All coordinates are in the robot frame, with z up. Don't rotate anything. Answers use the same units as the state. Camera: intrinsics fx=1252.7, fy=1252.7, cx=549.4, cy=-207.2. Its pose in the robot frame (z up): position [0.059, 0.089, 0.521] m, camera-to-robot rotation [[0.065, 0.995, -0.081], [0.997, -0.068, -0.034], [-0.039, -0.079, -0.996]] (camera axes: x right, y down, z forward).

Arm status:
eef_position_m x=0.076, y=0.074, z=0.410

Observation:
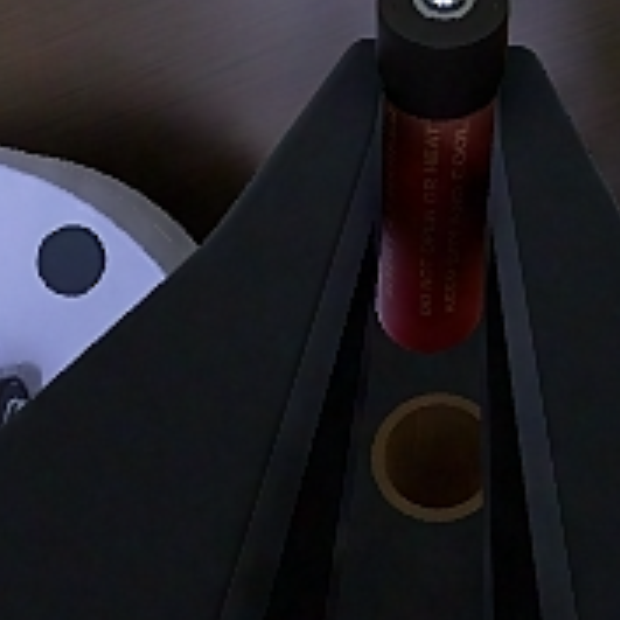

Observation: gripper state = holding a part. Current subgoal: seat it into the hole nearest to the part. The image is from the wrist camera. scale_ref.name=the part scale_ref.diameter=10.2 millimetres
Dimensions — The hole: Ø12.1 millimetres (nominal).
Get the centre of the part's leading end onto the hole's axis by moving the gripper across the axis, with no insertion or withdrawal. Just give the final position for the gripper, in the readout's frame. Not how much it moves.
x=0.075, y=0.076, z=0.407
